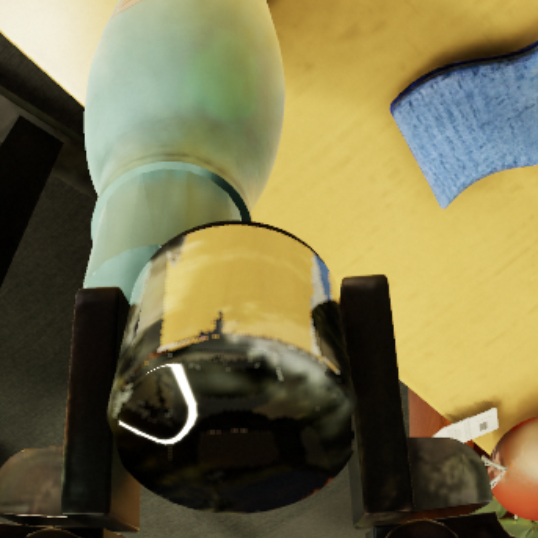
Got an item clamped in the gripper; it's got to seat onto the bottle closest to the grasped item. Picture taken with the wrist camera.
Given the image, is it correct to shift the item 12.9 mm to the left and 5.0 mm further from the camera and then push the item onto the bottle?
Yes. It's already straight, so go ahead.

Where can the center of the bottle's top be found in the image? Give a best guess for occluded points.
(164,318)

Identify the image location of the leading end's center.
(235,306)

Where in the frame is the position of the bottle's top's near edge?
(165,244)

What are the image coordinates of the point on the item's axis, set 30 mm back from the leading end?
(236,425)

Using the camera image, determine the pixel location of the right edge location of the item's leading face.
(335,308)

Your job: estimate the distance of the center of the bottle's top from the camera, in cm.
14.3 cm

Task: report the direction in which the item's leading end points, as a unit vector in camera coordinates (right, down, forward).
[0.04, -0.42, 0.91]

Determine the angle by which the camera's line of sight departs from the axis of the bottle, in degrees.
37°

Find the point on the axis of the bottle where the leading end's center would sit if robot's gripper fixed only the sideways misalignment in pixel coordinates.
(164,326)
